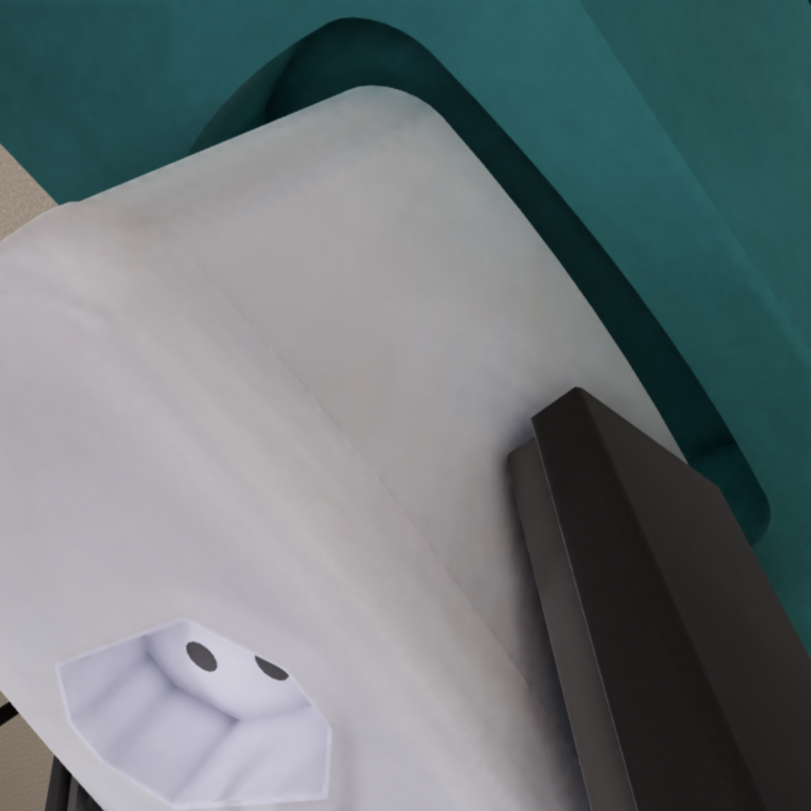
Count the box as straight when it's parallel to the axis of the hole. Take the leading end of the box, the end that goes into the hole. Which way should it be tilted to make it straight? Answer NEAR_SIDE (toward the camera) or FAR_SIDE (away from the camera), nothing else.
NEAR_SIDE

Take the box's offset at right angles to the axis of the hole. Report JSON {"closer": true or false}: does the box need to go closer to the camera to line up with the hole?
{"closer": true}

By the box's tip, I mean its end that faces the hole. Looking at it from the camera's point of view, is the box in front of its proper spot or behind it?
behind

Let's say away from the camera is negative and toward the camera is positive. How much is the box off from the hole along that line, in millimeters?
-1 mm

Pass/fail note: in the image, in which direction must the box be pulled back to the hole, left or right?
Left

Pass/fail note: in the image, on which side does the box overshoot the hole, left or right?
Right

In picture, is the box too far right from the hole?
Yes
